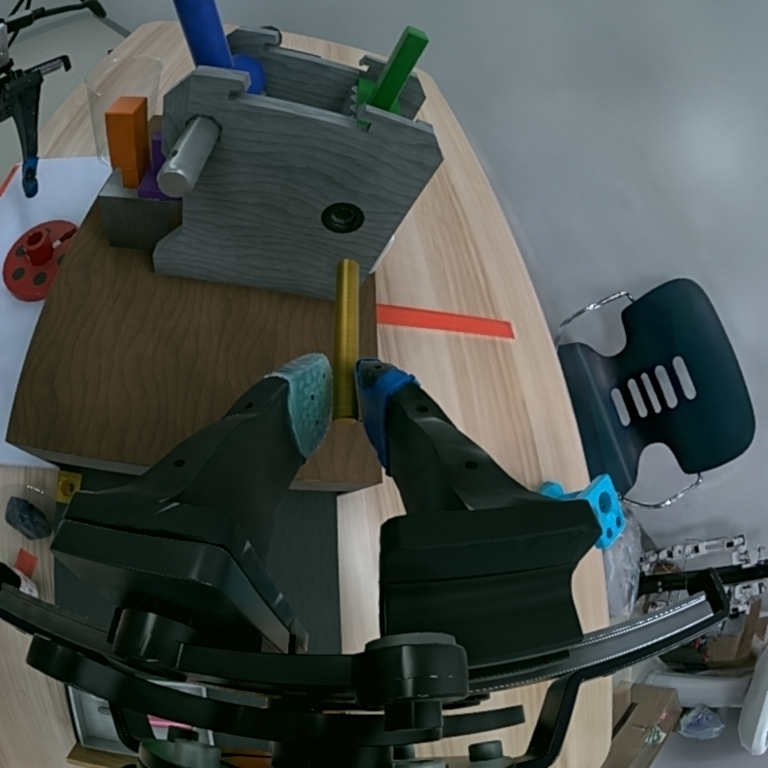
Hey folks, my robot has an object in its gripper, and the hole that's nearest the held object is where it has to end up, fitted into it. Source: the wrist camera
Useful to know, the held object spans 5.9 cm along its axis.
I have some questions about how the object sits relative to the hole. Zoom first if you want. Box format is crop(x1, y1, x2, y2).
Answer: crop(270, 170, 450, 350)
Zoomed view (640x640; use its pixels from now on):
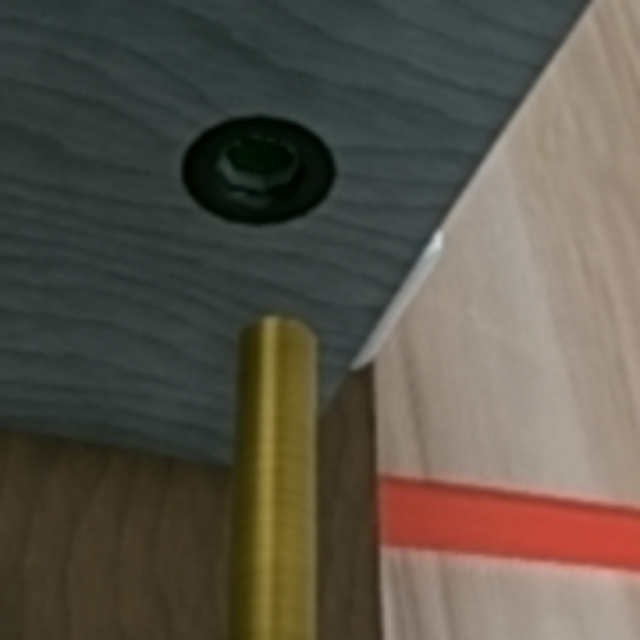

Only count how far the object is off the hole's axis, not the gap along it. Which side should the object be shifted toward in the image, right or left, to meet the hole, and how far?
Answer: Left, 3 mm

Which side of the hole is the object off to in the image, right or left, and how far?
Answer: Right, 3 mm
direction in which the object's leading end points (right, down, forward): [-0.03, -0.93, 0.38]

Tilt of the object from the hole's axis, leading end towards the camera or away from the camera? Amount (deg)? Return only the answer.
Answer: away, 0.2 degrees
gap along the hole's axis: 26 mm
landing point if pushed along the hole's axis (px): (285, 171)
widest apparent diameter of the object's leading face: 77 px
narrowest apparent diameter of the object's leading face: 49 px
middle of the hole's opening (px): (259, 172)
